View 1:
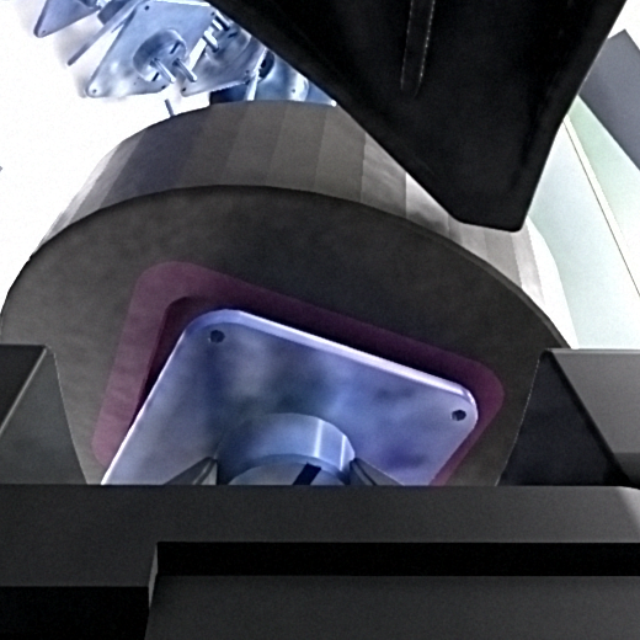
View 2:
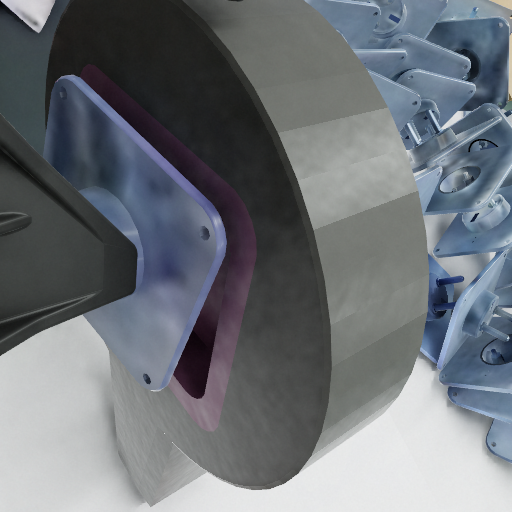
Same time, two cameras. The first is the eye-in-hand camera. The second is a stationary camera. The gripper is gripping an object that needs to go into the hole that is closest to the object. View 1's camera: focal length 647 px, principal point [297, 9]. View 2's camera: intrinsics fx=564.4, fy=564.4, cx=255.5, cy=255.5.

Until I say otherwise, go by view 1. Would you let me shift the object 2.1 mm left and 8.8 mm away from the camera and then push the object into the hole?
No. Tilt the object's back end 9 degrees left and 4 degrees away from the camera, pivoting on its leading end. Turn it 8 degrees counterclockwise, as seen from its back end. Then make that move, and guide it straight in.
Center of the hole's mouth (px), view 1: [278, 426]
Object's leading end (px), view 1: [284, 448]
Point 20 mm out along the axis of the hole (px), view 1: [262, 521]
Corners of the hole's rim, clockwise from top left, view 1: [173, 284], [472, 387], [364, 543], [118, 458]
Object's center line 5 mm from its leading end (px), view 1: [284, 471]
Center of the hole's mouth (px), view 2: [147, 253]
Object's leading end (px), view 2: [117, 239]
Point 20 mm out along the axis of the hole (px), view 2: [80, 276]
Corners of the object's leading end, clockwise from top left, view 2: [65, 60], [240, 226], [163, 399], [38, 248]
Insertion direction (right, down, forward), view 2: [0.77, -0.30, 0.56]
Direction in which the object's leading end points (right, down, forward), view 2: [0.66, -0.30, 0.69]
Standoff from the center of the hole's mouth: 9.8 mm
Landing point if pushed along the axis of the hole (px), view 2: [149, 229]
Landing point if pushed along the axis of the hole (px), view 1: [291, 404]
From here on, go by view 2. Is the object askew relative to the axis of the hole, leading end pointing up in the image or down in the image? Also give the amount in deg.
Up, 1 degree
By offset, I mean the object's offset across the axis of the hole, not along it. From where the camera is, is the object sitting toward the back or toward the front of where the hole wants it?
front
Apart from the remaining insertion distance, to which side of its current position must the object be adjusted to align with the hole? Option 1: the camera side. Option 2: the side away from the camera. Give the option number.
2
